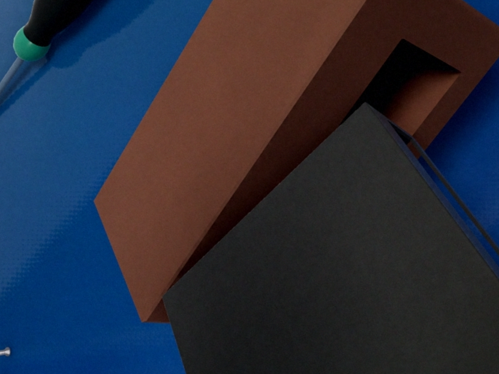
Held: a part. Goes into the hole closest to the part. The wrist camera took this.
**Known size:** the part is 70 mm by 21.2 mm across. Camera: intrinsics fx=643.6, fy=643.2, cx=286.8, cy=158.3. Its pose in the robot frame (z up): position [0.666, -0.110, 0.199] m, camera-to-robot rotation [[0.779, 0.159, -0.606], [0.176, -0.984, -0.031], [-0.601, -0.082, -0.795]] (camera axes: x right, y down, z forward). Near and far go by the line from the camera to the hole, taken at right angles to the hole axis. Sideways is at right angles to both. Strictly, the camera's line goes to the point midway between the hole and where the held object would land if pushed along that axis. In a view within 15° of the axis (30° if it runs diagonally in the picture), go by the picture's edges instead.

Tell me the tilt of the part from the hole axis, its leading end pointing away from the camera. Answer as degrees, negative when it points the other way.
-1

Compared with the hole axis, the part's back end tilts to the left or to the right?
Left

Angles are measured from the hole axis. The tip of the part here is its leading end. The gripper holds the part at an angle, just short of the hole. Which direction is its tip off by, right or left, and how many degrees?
Right, 6 degrees

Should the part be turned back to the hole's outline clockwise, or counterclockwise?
counterclockwise

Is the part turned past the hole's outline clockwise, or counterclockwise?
clockwise

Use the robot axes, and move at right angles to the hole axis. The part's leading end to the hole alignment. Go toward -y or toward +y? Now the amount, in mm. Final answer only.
8.2 mm +y

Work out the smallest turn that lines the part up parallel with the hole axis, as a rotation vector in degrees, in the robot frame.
[0, 2, 5]

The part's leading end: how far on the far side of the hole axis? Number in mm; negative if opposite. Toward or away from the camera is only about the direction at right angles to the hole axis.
-13.8

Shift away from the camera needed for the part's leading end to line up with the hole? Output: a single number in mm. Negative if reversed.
13.8

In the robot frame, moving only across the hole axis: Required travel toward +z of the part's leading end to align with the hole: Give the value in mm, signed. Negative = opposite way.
-20.6

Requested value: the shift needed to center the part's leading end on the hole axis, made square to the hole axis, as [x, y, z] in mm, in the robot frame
[9.6, 8.2, -20.6]
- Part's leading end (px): (284, 217)
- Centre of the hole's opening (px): (346, 171)
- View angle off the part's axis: 54°
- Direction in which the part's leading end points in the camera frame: [-0.38, -0.66, 0.65]
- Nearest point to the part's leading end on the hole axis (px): (366, 195)
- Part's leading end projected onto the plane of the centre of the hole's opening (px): (266, 191)
